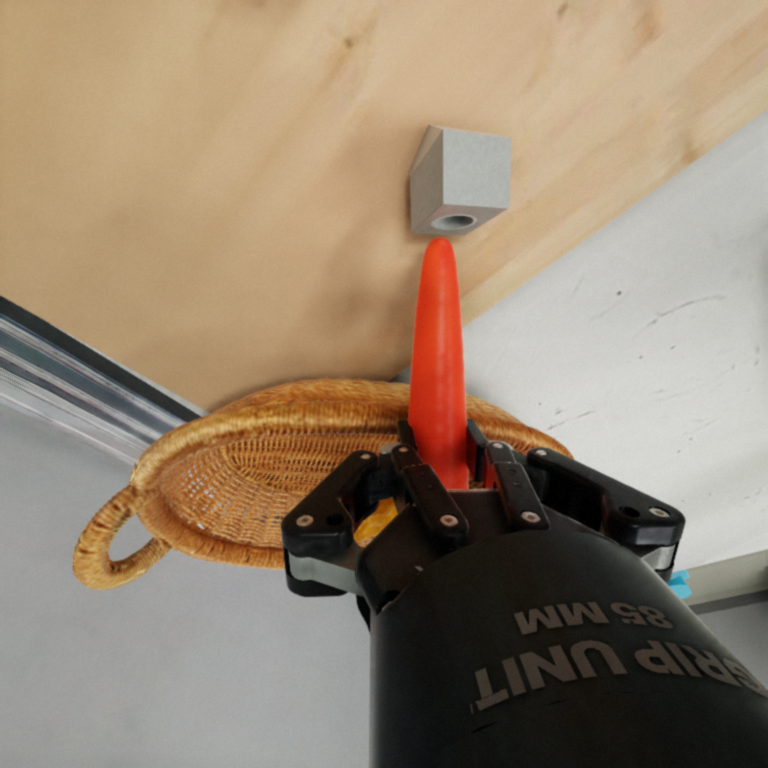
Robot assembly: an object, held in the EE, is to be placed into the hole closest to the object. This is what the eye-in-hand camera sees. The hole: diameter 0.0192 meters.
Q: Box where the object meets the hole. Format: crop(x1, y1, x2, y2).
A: crop(360, 190, 520, 350)
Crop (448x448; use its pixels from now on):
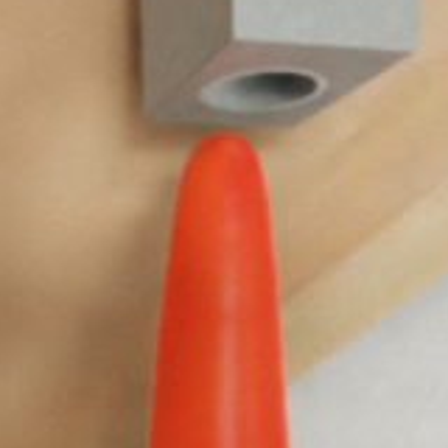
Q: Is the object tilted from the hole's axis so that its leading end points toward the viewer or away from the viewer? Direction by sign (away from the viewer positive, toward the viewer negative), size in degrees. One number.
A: -7
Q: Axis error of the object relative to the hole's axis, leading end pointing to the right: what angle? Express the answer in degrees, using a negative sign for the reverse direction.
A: 0
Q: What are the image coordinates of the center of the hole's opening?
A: [262, 91]
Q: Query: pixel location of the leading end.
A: [222, 132]
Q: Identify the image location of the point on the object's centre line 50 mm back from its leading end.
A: [224, 403]
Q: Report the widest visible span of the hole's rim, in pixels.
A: 109 px
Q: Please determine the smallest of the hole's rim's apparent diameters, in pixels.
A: 34 px
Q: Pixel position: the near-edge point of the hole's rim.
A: [263, 72]
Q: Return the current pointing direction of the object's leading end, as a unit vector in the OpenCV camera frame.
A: [-0.05, -0.96, -0.26]
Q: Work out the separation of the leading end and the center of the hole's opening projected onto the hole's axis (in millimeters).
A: 5.8 mm
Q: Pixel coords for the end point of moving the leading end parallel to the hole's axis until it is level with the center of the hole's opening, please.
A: [221, 99]
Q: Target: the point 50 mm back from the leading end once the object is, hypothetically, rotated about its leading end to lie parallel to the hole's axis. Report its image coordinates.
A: [224, 405]
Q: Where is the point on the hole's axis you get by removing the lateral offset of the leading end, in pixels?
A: [262, 125]
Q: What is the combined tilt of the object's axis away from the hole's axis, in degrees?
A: 7°
